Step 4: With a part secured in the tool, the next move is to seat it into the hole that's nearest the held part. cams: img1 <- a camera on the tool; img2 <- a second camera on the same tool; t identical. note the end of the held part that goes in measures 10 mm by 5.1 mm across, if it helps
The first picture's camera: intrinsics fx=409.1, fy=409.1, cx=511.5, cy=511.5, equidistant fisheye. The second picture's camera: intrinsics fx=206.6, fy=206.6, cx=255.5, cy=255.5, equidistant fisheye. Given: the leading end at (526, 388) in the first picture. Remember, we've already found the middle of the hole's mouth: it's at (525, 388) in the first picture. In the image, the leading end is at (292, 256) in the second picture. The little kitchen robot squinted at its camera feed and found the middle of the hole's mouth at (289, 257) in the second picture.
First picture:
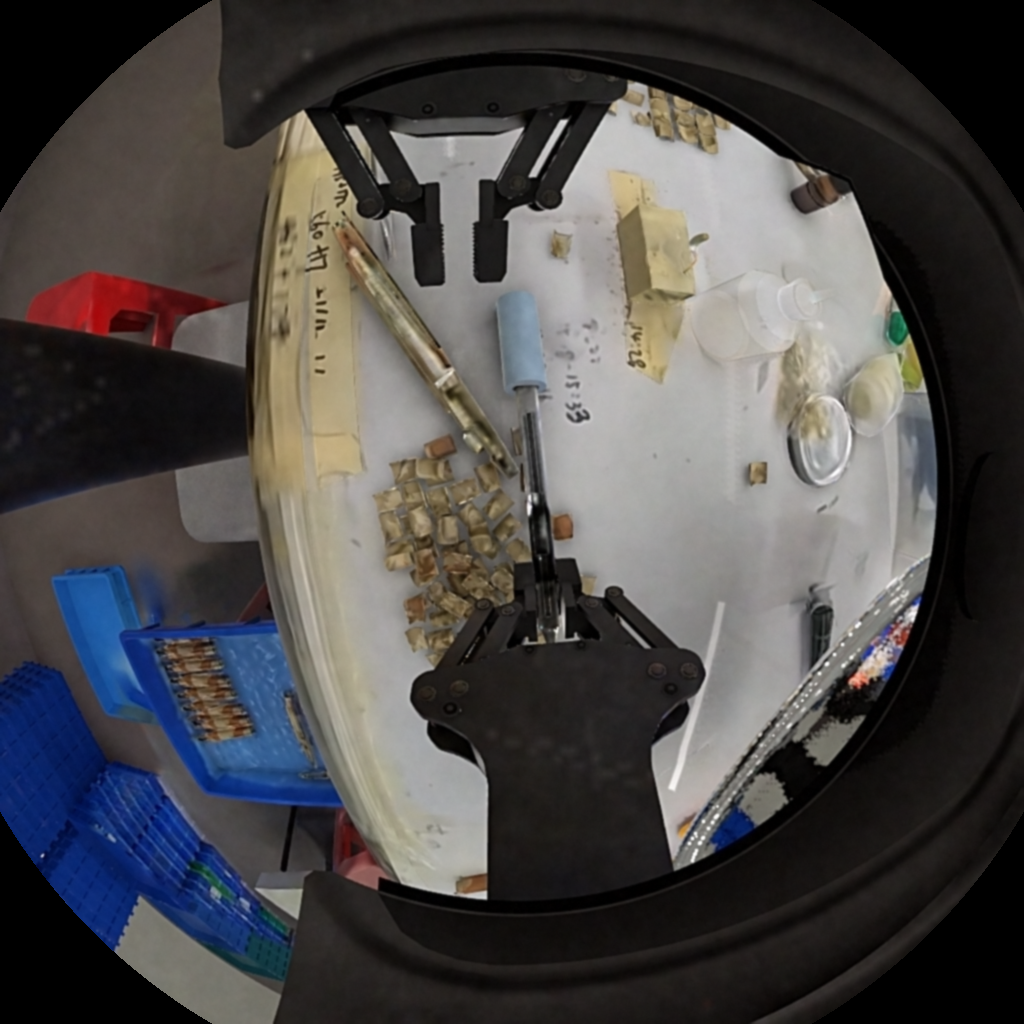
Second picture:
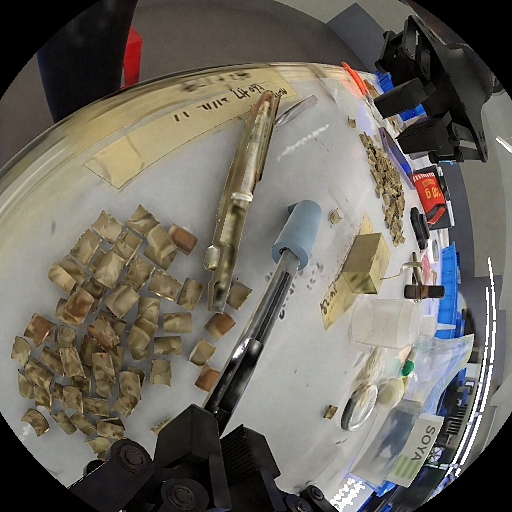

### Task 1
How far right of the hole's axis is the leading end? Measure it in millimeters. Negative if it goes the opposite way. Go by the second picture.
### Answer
1.1
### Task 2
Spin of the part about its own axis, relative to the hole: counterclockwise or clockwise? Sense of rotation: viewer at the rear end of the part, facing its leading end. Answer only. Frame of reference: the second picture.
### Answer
Counterclockwise
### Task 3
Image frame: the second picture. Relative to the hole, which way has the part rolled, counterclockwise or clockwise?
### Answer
Counterclockwise
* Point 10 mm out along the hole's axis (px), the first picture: (527, 407)
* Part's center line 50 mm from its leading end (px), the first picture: (537, 493)
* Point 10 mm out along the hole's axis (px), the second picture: (283, 269)
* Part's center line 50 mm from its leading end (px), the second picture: (252, 343)
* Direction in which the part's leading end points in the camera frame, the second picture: [0.40, -0.63, 0.67]
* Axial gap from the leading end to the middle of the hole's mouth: 1.0 mm
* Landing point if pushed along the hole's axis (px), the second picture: (292, 255)
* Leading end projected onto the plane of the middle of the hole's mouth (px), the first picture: (525, 386)
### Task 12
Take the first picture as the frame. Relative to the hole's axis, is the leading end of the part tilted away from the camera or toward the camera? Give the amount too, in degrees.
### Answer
Toward, 1 degree
